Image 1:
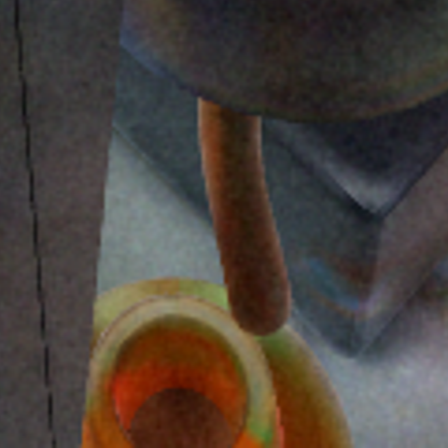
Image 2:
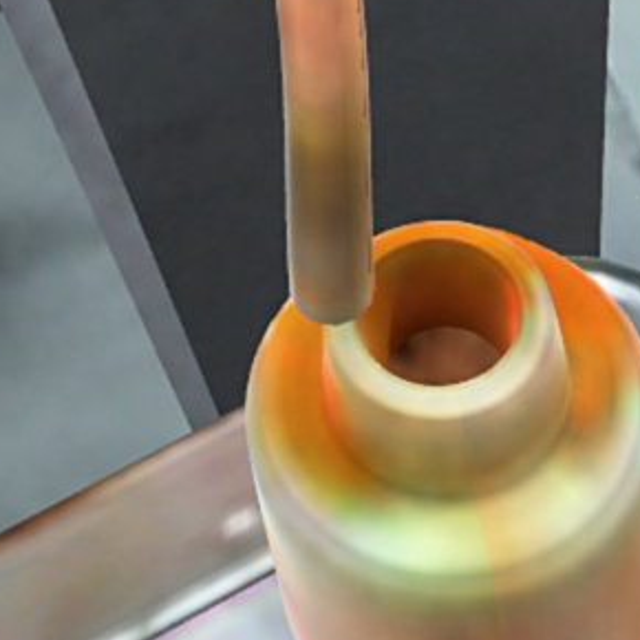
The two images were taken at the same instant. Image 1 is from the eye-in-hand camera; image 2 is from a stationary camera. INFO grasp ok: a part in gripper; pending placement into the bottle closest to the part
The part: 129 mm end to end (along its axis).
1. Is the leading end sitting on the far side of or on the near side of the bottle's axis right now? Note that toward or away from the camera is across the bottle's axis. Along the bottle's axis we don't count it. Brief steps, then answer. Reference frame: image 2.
Image 2: leading end at x=334, y=295, bottle at x=436, y=312
Image 1: leading end at x=259, y=303, bottle at x=179, y=389
Let g be the gap along the axis, d the offset away from image 2's camera, and s the offset to the right in image 2
s ≈ -8.4 mm
In image 2 it looks 2.4 mm out along the axis: 0.46 g + 0.89 d + 0.05 s = 2.4
In image 1 it looks 7.9 mm out along the axis: 0.36 g - 0.93 d + 0.05 s = 7.9
Solving: g = 13.4 mm, d = -3.8 mm
So: near side
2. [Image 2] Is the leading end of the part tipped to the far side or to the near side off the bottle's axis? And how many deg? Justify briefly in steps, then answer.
If it were straight, the part would be seen about 29° from end-on
It's seen about 33° from end-on
Its top leans 33 - 29 = 4° to the far side, so its leading end points to the near side
So: near side, 4°
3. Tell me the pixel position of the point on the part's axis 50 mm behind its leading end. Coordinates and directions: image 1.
x=267, y=89
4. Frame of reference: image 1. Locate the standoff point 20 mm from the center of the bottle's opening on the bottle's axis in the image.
x=178, y=305
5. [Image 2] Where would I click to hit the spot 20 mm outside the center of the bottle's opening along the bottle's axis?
x=421, y=196
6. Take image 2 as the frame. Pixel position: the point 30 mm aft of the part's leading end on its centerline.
x=283, y=58
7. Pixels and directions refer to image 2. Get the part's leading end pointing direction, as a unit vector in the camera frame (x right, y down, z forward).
[0.12, 0.64, 0.76]
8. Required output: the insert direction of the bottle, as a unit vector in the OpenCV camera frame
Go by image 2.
[0.12, 0.58, 0.81]
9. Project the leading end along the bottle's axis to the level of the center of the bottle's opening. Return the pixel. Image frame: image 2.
x=350, y=365
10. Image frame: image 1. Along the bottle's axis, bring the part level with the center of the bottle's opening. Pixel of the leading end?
x=256, y=358
